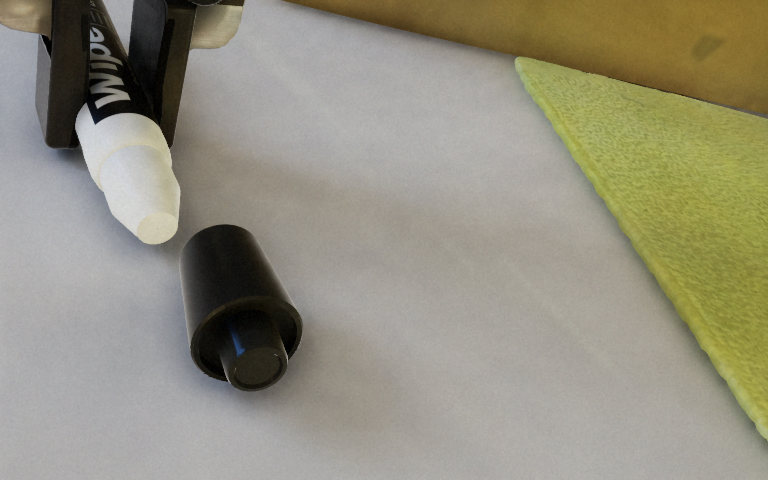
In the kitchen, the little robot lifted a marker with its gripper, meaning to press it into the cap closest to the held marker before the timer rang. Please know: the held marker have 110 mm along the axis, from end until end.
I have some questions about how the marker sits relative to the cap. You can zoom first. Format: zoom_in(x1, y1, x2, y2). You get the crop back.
zoom_in(10, 40, 370, 400)
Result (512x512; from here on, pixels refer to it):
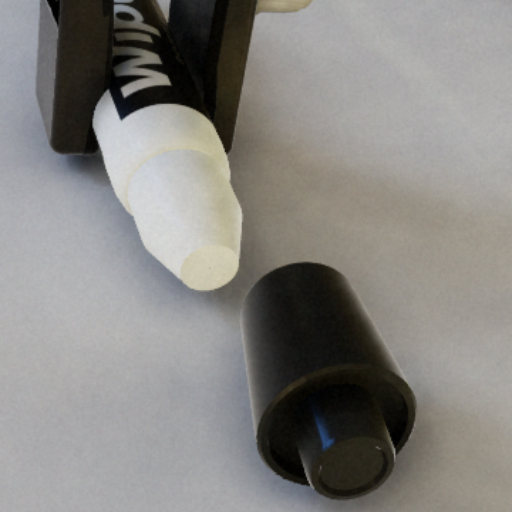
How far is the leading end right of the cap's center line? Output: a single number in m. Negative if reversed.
-0.010
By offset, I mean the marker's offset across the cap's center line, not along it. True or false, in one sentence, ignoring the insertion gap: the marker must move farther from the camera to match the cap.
True, it must move farther from the camera.
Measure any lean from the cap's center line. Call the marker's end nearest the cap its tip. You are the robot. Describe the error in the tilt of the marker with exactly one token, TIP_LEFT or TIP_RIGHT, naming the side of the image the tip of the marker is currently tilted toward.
TIP_RIGHT
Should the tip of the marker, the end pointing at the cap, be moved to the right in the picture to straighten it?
No
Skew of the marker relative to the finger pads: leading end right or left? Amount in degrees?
0°
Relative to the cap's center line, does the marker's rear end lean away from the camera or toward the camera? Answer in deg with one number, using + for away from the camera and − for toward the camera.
-6
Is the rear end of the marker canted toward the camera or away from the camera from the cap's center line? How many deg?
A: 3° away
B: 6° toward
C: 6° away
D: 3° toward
B
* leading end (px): (209, 268)
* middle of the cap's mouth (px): (299, 309)
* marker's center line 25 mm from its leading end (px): (168, 165)
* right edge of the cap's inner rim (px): (353, 294)
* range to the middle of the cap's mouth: 15.7 cm
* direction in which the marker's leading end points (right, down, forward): [0.43, 0.63, -0.65]
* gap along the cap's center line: 0.013 m
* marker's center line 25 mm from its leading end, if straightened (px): (186, 175)
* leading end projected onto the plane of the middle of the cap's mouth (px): (224, 326)
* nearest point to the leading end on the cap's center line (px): (280, 253)
